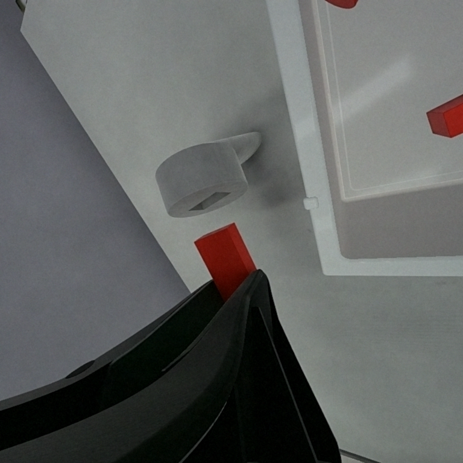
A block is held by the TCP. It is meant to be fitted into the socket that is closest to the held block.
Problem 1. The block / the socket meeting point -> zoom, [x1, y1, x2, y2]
[130, 170, 280, 320]
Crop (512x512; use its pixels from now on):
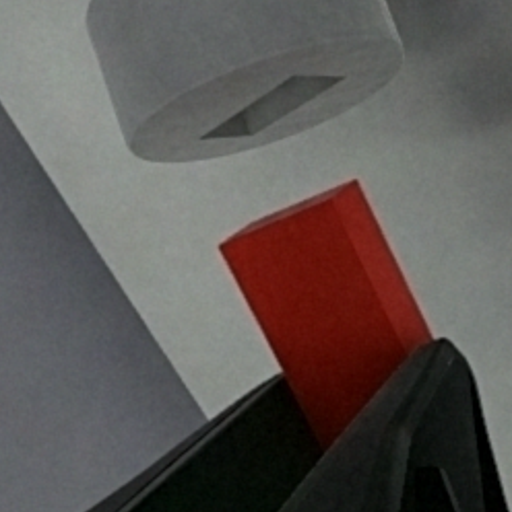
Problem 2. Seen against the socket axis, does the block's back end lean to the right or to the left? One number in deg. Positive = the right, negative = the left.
6
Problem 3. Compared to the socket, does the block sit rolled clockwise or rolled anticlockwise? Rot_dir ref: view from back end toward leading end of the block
clockwise
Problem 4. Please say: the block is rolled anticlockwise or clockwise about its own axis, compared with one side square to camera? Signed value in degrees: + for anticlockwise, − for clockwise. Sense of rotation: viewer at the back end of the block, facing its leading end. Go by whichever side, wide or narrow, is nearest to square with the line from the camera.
31
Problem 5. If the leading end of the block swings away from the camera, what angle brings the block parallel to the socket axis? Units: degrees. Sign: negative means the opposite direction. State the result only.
14
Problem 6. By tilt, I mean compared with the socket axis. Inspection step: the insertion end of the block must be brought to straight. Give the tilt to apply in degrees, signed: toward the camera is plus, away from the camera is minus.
-14°
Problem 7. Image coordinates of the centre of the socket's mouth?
[271, 108]
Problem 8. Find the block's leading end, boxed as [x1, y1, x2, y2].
[215, 177, 357, 245]
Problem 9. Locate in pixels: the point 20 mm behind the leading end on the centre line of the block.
[335, 309]
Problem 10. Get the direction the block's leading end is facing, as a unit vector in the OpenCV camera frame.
[-0.43, -0.89, -0.14]
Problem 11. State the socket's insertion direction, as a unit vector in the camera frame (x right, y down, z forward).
[-0.35, -0.93, 0.11]
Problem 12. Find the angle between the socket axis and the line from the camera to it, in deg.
74
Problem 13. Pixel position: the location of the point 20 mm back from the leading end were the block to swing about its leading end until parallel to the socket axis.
[325, 317]
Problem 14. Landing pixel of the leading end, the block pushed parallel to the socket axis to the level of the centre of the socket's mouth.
[252, 115]
